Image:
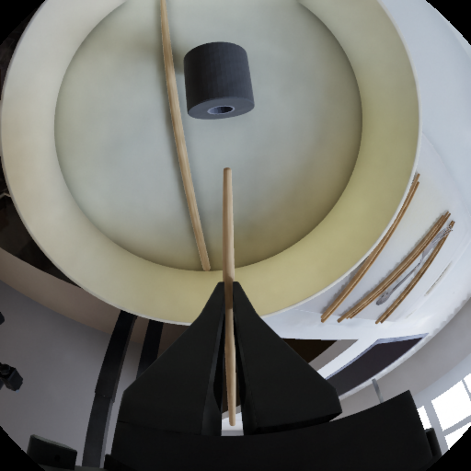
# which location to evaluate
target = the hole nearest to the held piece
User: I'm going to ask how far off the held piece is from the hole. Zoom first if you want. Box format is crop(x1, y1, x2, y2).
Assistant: crop(140, 80, 310, 250)
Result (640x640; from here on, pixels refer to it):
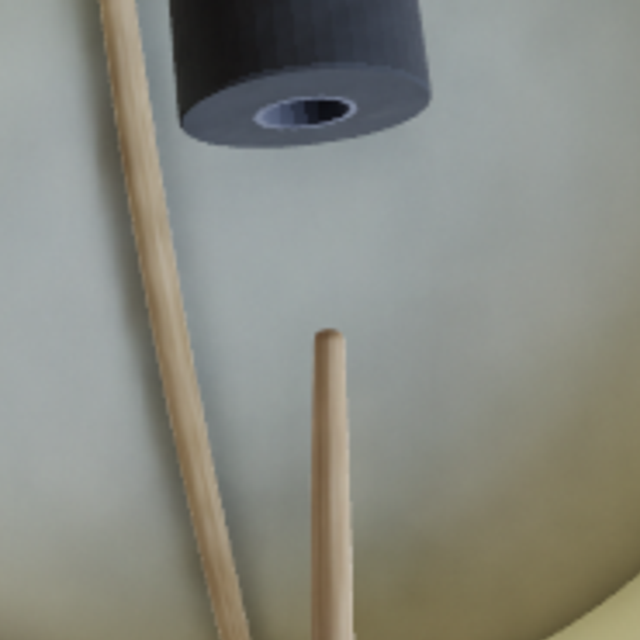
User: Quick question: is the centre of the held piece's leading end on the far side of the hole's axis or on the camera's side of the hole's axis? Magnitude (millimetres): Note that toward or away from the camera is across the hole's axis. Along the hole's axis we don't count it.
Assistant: far side, 2.0 mm
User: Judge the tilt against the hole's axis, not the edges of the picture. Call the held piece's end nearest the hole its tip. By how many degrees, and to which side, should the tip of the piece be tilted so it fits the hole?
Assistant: 6° to the left
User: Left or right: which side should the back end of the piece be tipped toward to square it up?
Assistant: Right
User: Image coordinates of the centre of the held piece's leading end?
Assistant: (328, 328)
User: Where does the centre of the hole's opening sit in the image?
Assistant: (305, 113)
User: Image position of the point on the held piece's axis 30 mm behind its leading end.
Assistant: (331, 571)
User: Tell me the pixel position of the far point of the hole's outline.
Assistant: (307, 125)
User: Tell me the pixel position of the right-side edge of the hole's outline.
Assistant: (350, 108)
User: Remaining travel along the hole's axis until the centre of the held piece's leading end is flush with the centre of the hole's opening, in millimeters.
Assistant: 26.5 mm
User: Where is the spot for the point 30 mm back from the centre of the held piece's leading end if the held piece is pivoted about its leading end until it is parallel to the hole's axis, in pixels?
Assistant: (356, 570)
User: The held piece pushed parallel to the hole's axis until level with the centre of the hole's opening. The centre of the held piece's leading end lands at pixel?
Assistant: (305, 118)
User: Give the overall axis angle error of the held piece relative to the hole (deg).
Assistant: 6°
